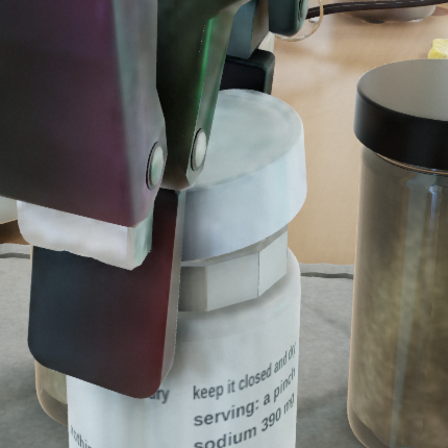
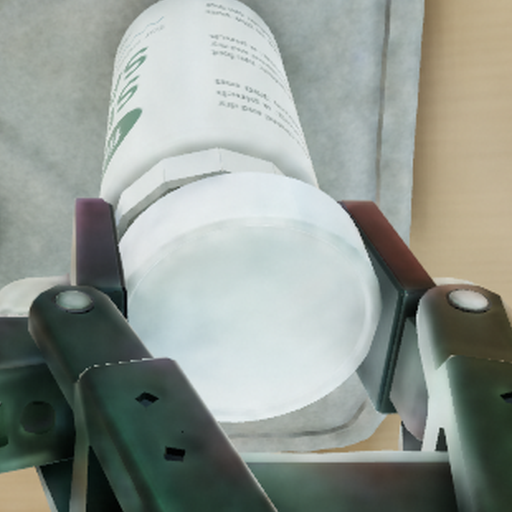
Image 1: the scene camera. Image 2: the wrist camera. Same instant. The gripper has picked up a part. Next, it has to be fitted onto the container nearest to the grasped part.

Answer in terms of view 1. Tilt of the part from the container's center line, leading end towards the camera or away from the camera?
Away
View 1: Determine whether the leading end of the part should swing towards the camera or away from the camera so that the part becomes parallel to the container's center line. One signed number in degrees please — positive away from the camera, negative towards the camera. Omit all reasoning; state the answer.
-2.5
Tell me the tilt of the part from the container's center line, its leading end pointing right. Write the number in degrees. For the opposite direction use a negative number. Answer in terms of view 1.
5.2
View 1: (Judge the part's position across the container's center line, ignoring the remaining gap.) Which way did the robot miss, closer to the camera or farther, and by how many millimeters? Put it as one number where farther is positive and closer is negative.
-3.6 mm
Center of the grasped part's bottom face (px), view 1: [180, 198]
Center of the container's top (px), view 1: [183, 216]
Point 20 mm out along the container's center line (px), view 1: [183, 104]
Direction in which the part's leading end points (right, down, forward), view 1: [0.04, 0.92, 0.39]
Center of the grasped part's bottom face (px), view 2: [236, 280]
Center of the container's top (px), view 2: [212, 266]
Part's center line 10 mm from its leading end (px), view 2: [245, 319]
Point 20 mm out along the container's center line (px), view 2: [220, 338]
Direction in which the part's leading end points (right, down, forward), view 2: [-0.05, -0.58, 0.81]
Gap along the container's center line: 4.9 mm
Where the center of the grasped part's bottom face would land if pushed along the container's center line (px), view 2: [234, 263]
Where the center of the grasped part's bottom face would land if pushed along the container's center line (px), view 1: [180, 225]
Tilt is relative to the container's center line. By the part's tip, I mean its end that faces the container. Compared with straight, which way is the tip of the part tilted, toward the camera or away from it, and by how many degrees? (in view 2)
Toward the camera, 4.9°
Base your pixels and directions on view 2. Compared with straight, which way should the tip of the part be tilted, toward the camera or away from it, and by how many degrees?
Away from the camera, 4.9°
